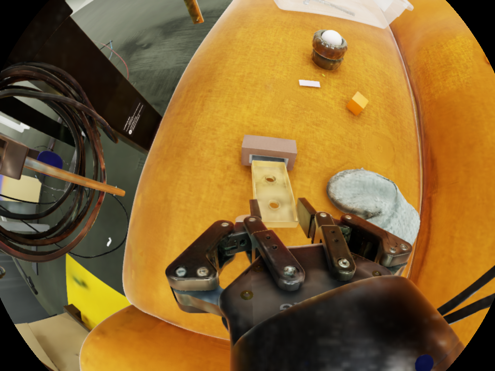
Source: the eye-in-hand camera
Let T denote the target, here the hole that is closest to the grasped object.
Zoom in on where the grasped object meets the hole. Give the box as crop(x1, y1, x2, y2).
crop(230, 140, 340, 250)
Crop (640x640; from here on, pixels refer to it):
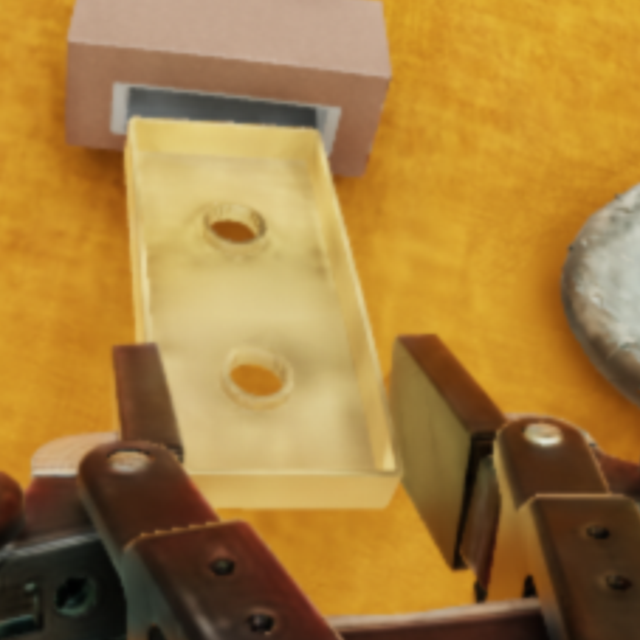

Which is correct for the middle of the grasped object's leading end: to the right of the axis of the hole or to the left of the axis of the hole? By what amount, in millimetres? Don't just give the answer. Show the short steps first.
Leading end at [221, 139], hole at [224, 120]
Gap along the axis ≈ 8.3 mm
Pushed straight in, it lands at [223, 113]
Its miss has a component of 1.4 px to the left
Scale that way ≈ 4.68 px/mm
Offset = 1.4 / 4.68 = 0.3 mm
Answer: Left, 0.3 mm

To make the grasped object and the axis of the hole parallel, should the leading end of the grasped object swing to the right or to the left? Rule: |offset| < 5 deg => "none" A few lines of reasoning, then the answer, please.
Leading end at [221, 139]
50 mm back along its center line: [250, 316]
If it were straight, that would be at [210, 327]
The difference has a component of 39.0 px to the right
At about 5.7 px/mm, that's 39.0 / 5.7 = 6.8 mm
Its back end leans asin(6.8 / 50) = 8° that way, so its leading end points to the left
Answer: Right

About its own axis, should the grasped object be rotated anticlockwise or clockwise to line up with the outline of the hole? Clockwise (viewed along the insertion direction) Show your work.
Across its leading end, its midline runs from [126, 134] to [314, 145]
Matched to the hole, that would run from [126, 137] to [315, 142]
So it's rolled about 3° clockwise
Answer: Anticlockwise

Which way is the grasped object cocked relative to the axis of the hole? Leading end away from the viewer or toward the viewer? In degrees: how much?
Away, 4 deg

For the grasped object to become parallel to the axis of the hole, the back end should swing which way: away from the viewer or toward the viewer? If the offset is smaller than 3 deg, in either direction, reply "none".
Away

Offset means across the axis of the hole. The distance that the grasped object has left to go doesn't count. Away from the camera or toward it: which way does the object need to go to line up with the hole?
away

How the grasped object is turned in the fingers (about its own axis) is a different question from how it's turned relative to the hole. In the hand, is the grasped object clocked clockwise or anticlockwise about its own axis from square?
Clockwise
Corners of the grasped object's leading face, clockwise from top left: [128, 115], [319, 127], [310, 163], [124, 152]
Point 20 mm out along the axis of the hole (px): [220, 184]
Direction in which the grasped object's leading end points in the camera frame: [-0.02, -0.70, 0.71]
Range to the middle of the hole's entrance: 23.5 cm
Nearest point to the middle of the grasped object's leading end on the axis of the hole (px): [223, 145]
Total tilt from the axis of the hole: 9 deg
